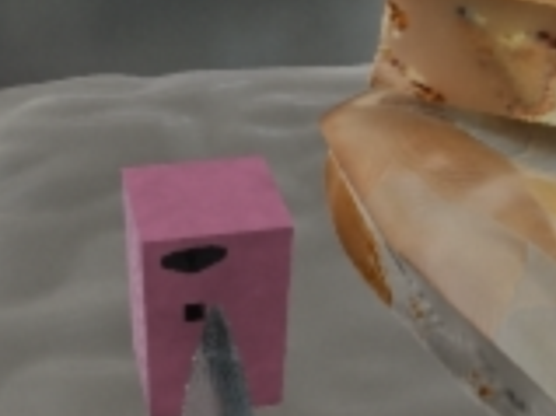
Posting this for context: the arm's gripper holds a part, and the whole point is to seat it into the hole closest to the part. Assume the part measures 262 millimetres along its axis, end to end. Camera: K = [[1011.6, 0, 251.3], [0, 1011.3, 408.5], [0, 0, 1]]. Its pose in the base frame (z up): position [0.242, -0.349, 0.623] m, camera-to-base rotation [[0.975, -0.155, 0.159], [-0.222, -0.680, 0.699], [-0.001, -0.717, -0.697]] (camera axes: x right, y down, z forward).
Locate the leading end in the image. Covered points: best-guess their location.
(216, 307)
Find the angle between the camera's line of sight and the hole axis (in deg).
37°
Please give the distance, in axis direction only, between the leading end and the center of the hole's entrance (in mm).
18 mm
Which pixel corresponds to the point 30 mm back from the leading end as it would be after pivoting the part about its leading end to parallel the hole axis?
(245, 398)
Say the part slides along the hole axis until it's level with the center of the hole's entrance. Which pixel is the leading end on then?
(200, 260)
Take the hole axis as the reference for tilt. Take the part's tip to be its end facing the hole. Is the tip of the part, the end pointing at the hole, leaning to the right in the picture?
Yes
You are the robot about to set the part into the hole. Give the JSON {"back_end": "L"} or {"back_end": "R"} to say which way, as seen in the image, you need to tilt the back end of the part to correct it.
{"back_end": "R"}
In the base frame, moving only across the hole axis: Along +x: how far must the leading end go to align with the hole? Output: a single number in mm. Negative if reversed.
-2
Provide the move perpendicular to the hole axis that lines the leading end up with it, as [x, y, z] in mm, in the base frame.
[-1.6, 0.0, 0.1]
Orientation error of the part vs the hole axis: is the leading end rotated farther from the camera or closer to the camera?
farther
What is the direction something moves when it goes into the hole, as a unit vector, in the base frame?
[0.00, 1.00, 0.00]
